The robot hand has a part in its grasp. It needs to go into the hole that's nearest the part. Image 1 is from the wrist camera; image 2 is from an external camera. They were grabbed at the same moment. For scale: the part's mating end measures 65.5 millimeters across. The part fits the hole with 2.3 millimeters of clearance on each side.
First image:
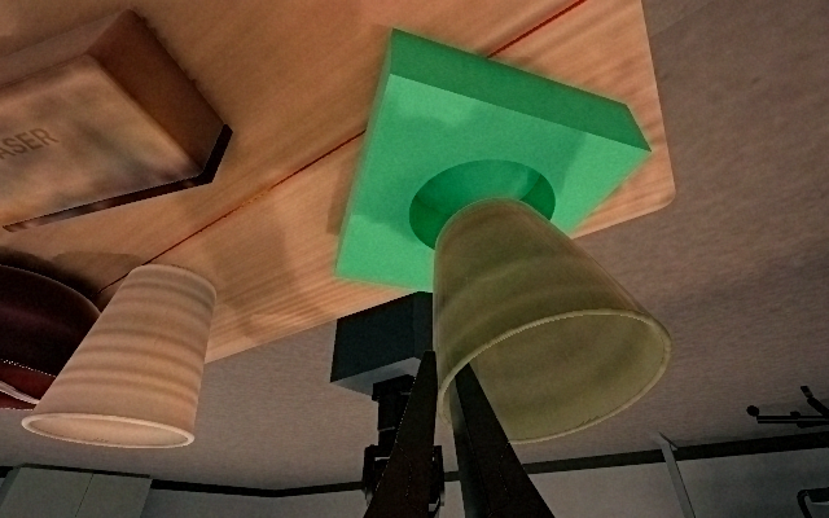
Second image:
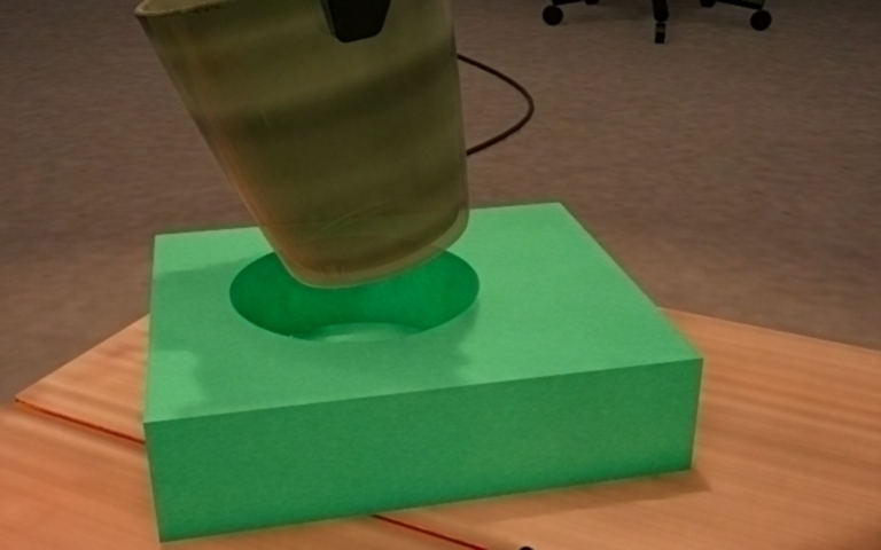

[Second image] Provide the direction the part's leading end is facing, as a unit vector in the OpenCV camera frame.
[0.27, 0.87, 0.41]
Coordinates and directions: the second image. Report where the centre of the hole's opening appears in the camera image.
(355, 283)
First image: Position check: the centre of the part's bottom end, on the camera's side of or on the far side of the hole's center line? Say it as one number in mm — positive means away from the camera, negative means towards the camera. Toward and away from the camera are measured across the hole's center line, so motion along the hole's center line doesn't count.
11.0
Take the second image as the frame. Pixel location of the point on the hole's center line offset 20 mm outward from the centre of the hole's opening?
(352, 217)
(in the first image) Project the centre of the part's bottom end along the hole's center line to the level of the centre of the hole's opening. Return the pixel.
(486, 229)
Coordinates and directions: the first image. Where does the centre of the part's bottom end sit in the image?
(487, 241)
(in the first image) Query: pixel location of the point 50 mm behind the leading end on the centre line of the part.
(521, 318)
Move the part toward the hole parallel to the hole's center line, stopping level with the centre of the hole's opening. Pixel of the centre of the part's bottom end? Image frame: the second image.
(381, 270)
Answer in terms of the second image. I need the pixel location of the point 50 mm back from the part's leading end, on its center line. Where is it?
(325, 79)
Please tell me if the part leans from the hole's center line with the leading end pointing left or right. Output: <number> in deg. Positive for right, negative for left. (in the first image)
-10
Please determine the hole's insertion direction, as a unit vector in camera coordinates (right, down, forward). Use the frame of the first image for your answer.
[0.00, -0.82, 0.58]
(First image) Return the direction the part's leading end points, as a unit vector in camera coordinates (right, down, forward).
[-0.13, -0.65, 0.75]
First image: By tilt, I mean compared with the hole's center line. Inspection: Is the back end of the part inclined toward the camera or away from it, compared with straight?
The back end is inclined 12° toward the camera.
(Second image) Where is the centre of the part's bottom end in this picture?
(380, 245)
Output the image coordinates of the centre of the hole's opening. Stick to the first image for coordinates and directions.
(480, 215)
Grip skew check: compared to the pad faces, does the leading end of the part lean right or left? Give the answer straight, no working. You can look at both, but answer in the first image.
Left
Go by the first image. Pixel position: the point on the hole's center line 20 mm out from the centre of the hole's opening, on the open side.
(485, 248)
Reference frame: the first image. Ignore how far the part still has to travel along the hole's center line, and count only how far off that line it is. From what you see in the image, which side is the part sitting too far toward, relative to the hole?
The right
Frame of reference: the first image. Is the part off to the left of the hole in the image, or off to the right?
It's off to the right.
